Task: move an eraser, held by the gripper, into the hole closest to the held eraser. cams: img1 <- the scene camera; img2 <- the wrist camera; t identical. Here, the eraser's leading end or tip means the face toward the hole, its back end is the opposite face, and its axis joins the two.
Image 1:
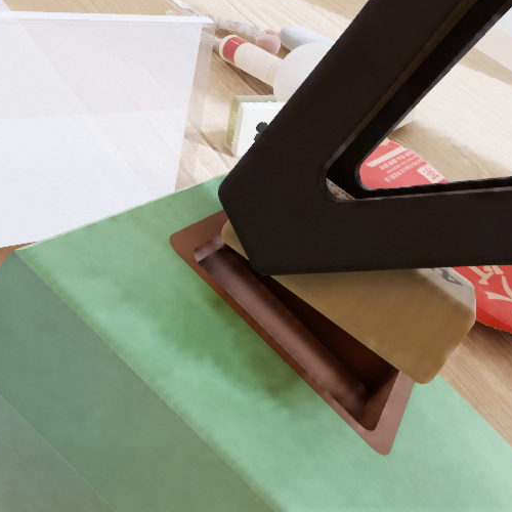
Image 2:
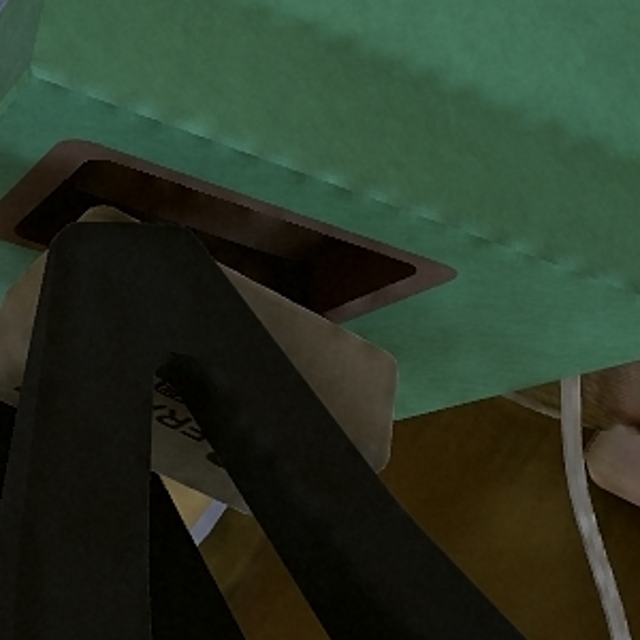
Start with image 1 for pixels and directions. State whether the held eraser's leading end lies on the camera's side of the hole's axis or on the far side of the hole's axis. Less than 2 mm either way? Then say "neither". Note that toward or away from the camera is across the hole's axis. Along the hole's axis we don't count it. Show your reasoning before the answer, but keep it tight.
Image 1: leading end at [334, 297], hole at [305, 315]
Image 2: leading end at [198, 319], hole at [209, 250]
Let g be the gap along the axis, d the offset away from image 1's camera, and s the offset downward in image 1
s ≈ 1.3 mm
In image 1 it looks 5.2 mm out along the axis: 0.89 g + 0.45 d = 5.2
In image 2 it looks 7.8 mm out along the axis: 0.92 g - 0.34 d + 0.18 s = 7.8
Solving: g = 7.2 mm, d = -2.7 mm
So: Camera's side

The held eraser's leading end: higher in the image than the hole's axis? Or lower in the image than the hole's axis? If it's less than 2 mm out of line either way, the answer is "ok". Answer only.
ok

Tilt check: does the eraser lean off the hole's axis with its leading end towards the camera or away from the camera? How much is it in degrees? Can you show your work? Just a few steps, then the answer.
If it were straight, the eraser would be seen about 66° from end-on
It's seen about 74° from end-on
Its back end leans 74 - 66 = 8° away from the camera, so its leading end points towards the camera
So: Towards, 8 degrees

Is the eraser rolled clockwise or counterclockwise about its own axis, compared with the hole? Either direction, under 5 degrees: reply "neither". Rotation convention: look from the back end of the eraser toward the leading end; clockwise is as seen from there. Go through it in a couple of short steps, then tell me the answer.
Across its leading end, its midline runs from [239, 228] to [430, 367]
Matched to the hole, that would run from [238, 229] to [430, 367]
So it's rolled about 1° clockwise
So: neither
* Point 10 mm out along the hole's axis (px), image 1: [345, 276]
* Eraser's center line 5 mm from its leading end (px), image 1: [351, 273]
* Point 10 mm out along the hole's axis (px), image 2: [198, 335]
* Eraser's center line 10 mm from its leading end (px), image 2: [180, 398]
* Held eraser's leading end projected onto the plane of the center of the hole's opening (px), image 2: [206, 260]
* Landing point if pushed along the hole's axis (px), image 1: [305, 325]

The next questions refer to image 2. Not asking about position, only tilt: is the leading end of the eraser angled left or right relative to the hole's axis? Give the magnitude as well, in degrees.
Right, 5 degrees

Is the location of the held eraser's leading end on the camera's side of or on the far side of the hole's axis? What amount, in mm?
Far side, 3.0 mm

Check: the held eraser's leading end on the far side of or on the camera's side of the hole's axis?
Far side

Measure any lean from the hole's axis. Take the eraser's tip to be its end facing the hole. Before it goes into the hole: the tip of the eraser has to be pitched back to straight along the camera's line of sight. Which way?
Toward the lens

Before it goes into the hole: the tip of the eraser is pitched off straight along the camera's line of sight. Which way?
Away from the lens
